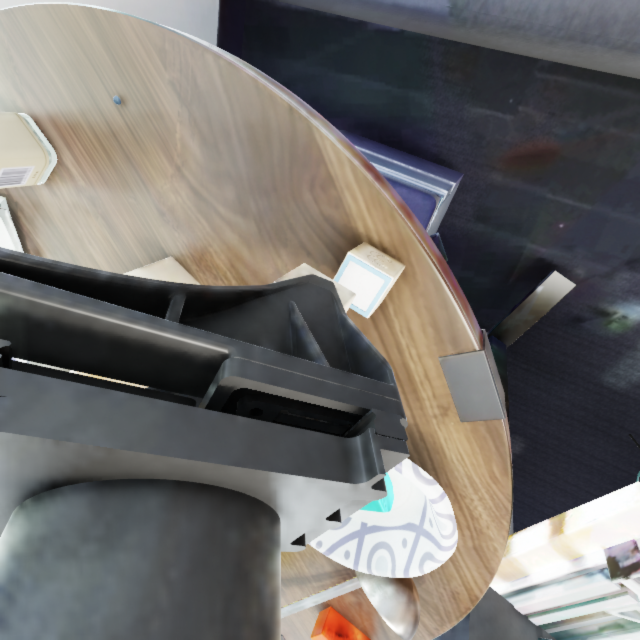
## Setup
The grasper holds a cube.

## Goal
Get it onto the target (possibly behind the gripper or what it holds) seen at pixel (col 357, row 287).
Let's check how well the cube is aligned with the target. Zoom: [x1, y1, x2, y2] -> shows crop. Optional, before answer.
[260, 240, 410, 390]
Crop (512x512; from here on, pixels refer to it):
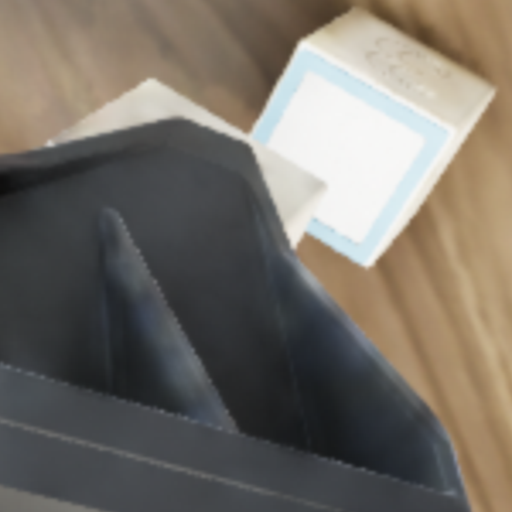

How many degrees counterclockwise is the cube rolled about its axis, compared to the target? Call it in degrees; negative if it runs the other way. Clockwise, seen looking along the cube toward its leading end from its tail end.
1

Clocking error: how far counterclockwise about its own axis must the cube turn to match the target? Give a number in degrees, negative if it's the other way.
-1

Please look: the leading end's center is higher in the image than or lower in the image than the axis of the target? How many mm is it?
0.5 mm higher

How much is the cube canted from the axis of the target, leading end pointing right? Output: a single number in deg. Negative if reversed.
0
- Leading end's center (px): (201, 207)
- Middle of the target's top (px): (333, 160)
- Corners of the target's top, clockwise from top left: (299, 42), (451, 134), (364, 271), (226, 183)
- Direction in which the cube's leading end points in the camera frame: [0.39, -0.44, 0.81]
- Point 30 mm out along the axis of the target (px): (268, 232)
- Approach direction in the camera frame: [0.39, -0.41, 0.82]
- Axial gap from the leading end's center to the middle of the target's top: 26.9 mm
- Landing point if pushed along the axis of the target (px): (265, 147)
